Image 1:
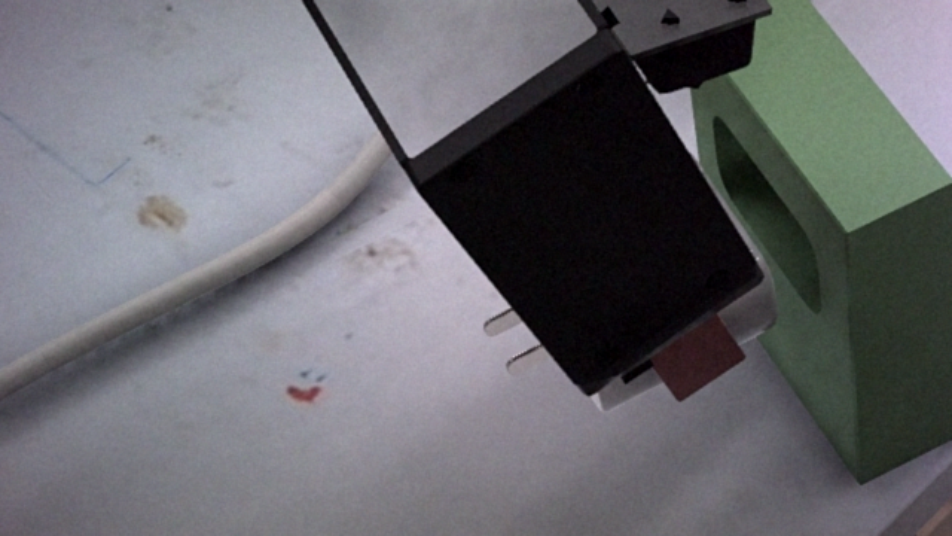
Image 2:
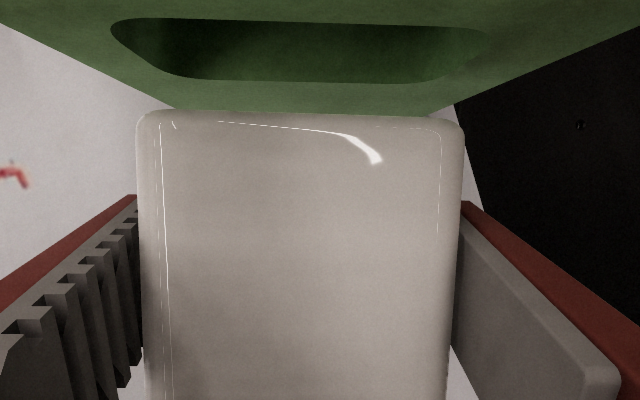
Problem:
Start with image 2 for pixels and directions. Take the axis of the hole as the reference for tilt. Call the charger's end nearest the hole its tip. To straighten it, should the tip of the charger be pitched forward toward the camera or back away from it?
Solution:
The tip should be pitched back away from the camera.
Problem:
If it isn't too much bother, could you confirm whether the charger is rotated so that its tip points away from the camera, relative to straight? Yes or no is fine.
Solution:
No
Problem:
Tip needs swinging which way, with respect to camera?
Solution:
Away from the camera.
